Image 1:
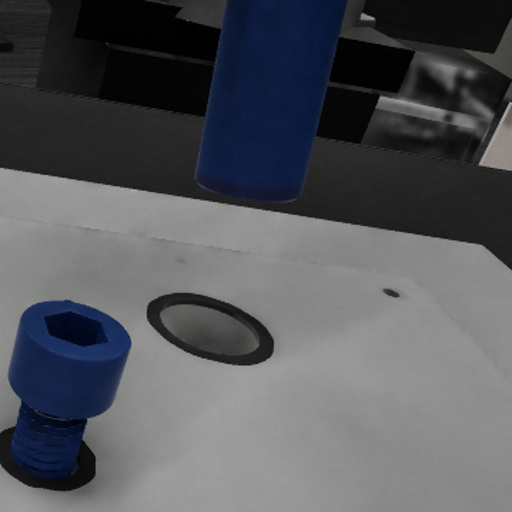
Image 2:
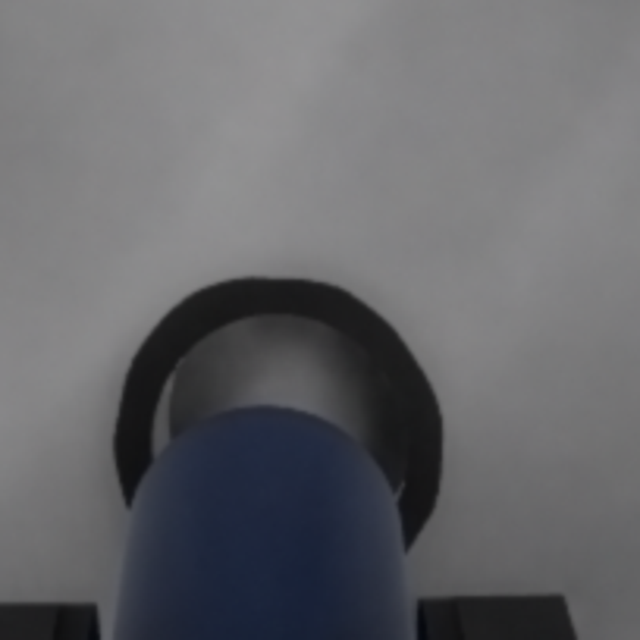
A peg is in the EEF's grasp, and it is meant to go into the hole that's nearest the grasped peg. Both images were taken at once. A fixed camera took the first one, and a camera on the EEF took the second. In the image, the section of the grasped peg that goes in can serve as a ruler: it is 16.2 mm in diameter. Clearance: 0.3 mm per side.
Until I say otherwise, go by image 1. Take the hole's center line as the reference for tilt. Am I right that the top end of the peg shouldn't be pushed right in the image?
No
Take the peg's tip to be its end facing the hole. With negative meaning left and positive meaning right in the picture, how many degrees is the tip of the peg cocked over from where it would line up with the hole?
7.5°
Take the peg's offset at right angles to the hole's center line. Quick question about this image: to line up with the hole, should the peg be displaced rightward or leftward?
It should be displaced rightward.
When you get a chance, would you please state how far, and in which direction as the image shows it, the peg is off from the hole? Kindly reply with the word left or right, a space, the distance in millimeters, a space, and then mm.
left 1.8 mm
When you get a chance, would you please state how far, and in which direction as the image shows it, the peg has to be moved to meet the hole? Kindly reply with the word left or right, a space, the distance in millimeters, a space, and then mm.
right 1.8 mm
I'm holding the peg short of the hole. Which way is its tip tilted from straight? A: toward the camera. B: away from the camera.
A
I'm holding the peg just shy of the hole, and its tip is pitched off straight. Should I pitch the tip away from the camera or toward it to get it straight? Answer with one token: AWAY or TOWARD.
AWAY
